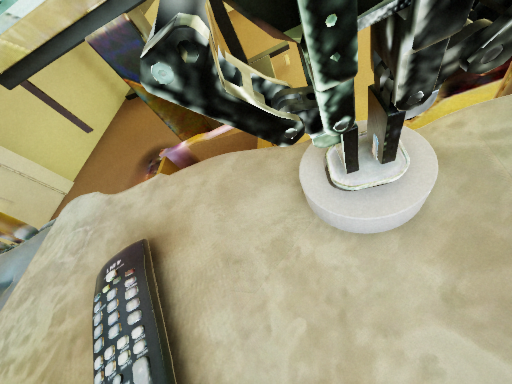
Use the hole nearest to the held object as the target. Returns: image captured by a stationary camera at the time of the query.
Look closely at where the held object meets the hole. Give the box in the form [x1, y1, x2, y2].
[290, 90, 450, 250]
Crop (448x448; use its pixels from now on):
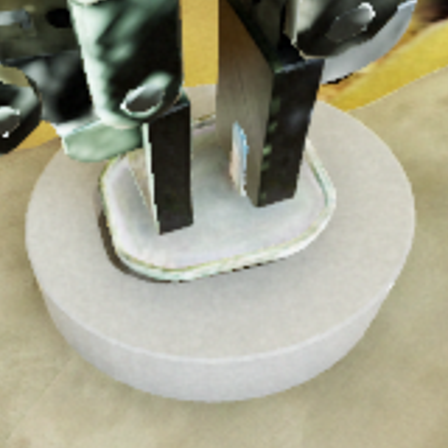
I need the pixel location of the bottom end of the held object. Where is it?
(205, 196)
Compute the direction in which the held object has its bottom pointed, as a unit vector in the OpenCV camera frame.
[0.41, 0.42, 0.81]
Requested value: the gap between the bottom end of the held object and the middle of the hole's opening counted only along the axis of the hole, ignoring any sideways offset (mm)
9
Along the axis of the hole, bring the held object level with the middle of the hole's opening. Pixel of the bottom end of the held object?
(204, 221)
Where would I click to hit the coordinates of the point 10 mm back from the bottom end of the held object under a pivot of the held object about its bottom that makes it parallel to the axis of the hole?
(207, 164)
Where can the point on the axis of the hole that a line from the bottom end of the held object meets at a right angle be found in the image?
(196, 178)
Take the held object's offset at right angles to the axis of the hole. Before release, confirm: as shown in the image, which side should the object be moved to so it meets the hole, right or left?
Left
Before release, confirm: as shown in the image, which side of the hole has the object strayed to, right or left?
Right
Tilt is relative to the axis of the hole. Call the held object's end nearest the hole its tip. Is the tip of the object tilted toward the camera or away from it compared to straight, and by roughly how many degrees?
Away from the camera, 5°
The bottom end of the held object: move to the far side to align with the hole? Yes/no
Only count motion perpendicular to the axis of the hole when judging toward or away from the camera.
yes
